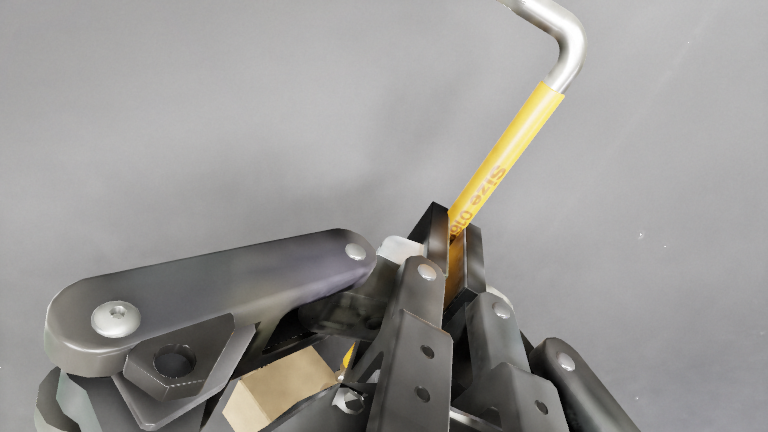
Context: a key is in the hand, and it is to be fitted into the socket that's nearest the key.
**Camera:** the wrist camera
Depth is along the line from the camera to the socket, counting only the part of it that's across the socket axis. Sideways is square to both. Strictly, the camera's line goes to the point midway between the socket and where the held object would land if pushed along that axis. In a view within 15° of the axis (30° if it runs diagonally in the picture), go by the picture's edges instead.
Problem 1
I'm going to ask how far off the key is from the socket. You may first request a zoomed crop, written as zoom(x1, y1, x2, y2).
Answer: zoom(290, 330, 390, 430)
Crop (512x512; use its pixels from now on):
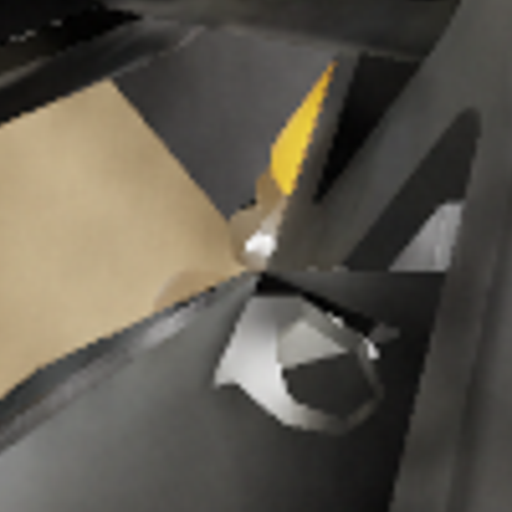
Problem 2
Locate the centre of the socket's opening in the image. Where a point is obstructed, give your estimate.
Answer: x=206, y=320
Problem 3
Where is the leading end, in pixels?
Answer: x=255, y=250
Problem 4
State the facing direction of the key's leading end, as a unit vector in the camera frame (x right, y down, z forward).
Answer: [-0.46, 0.74, 0.50]
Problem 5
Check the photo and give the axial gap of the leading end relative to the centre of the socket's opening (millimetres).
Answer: 2 mm
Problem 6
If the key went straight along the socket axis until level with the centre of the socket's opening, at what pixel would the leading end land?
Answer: x=245, y=265
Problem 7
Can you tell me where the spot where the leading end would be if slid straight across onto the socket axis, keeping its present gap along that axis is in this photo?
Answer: x=217, y=305
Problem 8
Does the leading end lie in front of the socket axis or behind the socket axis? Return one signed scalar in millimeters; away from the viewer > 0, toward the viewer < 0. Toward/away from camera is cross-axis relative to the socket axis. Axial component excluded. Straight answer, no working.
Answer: 7
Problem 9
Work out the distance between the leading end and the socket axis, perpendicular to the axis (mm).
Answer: 7 mm
